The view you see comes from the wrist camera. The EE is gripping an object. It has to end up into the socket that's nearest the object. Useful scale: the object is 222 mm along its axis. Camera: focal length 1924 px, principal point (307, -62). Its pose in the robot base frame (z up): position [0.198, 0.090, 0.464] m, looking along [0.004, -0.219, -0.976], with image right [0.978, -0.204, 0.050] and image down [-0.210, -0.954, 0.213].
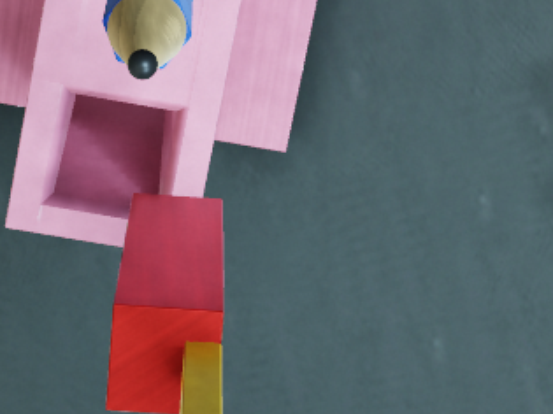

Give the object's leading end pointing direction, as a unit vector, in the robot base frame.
[-0.02, -0.09, -1.00]
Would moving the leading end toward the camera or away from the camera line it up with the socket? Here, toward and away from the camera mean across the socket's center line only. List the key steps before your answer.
Leading end at (174, 239), socket at (114, 155)
Gap along the axis ≈ 26.9 mm
Pushed straight in, it lands at (177, 184)
Its miss has a component of 23.5 px away from the camera
Scale that way ≈ 5.31 px/mm
Offset = 23.5 / 5.31 = 4.4 mm
Answer: Toward
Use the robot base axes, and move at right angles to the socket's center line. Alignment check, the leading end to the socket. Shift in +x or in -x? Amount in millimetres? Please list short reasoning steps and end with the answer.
Move right ≈ -11.7 mm, along [0.95, -0.31, 0.00]
Move away from the camera ≈ -4.4 mm, along [-0.31, -0.95, 0.00]
x: -11.7 × 0.95 + -4.4 × -0.31 = -9.8 mm
Answer: -x, 9.8 mm
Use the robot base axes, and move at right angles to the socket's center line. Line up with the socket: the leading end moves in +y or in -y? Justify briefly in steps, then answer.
Move right ≈ -11.7 mm, along [0.95, -0.31, 0.00]
Move away from the camera ≈ -4.4 mm, along [-0.31, -0.95, 0.00]
y: -11.7 × -0.31 + -4.4 × -0.95 = 7.8 mm
Answer: +y
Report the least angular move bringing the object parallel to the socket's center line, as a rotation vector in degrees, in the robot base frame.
[5, -1, 0]
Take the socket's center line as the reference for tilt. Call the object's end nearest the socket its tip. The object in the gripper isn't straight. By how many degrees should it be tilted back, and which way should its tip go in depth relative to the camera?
5°, tip toward the camera
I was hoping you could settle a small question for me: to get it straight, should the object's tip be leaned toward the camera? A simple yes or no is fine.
Yes
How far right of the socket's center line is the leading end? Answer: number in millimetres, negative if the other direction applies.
11.7
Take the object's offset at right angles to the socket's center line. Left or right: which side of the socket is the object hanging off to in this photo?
right
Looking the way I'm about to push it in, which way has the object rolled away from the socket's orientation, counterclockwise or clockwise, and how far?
Counterclockwise, 6°.
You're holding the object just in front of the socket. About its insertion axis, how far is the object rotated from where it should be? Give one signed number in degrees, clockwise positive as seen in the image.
-6°
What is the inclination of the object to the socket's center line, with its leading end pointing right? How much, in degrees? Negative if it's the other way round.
1
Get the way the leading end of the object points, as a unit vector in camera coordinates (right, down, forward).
[-0.05, -0.12, 0.99]
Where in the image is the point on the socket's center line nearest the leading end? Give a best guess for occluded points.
(106, 208)
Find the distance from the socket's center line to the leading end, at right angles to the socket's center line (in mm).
12.5 mm
